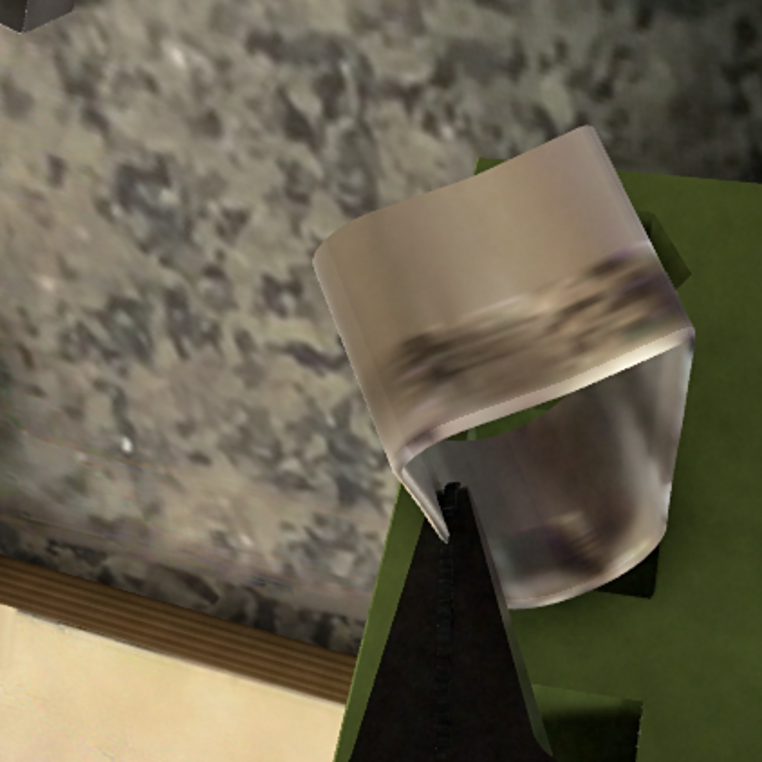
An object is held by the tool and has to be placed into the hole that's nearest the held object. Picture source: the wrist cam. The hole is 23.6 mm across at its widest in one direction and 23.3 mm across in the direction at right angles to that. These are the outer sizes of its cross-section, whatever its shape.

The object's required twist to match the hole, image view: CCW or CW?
CW
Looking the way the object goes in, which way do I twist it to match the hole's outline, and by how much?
Clockwise, 29.8°
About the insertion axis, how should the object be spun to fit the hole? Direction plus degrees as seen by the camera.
CW 29.8°
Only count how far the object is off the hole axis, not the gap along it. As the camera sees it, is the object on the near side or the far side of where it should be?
the near side
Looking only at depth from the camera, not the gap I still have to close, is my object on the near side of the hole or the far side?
It's on the near side.
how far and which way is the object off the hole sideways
1.3 mm left
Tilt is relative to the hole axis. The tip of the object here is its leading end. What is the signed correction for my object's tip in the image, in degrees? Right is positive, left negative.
-4.9°
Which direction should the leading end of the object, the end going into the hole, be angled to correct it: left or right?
left
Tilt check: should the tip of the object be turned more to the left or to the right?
left
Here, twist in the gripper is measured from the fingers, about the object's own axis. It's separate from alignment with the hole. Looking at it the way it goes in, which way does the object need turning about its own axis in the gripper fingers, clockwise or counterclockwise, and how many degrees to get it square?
16.5° clockwise
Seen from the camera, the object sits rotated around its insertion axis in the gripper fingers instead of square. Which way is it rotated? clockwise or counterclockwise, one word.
counterclockwise
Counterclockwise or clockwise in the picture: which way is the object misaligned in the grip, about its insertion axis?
counterclockwise
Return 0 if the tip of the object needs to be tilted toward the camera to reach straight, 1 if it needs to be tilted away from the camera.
0
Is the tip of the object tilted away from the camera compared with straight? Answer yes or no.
yes
